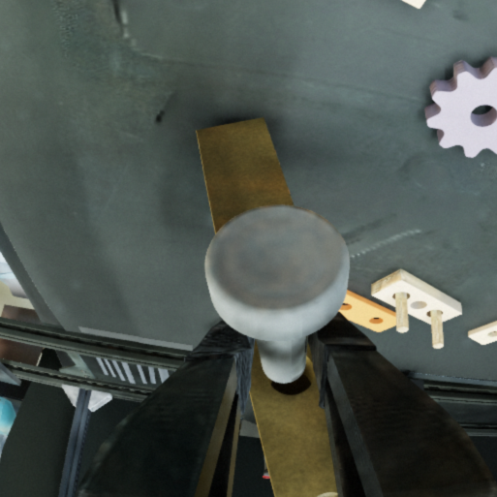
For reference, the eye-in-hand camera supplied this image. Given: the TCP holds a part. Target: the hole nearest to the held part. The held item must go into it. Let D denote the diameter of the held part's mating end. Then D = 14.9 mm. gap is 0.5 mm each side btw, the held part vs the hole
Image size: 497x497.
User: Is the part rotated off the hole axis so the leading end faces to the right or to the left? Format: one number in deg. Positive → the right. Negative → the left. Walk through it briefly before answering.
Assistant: Leading end at (283, 363)
50 mm back along its center line: (277, 269)
If it were straight, that would be at (279, 282)
The difference has a component of 1.3 px to the left
At about 4.46 px/mm, that's 1.3 / 4.46 = 0.3 mm
Its tail end leans asin(0.3 / 50) = 0° that way
Answer: 0
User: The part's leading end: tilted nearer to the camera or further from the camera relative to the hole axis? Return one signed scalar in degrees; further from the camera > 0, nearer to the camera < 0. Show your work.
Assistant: Leading end at (283, 363)
50 mm back along its center line: (277, 269)
If it were straight, that would be at (279, 282)
The difference has a component of 13.8 px further from the camera
At about 3.8 px/mm, that's 13.8 / 3.8 = 3.6 mm
Its tail end leans asin(3.6 / 50) = 4° that way, so its leading end points nearer to the camera
Answer: -4
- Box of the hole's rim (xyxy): [267, 350, 314, 395]
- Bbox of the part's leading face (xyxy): [261, 344, 305, 383]
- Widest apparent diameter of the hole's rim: 48 px
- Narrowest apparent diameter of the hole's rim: 44 px
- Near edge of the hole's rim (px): (291, 395)
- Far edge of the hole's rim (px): (289, 350)
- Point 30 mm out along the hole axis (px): (290, 335)
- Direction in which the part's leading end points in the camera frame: [0.01, 0.57, 0.82]
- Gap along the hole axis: 8.0 mm
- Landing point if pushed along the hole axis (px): (284, 372)
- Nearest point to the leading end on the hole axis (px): (290, 363)
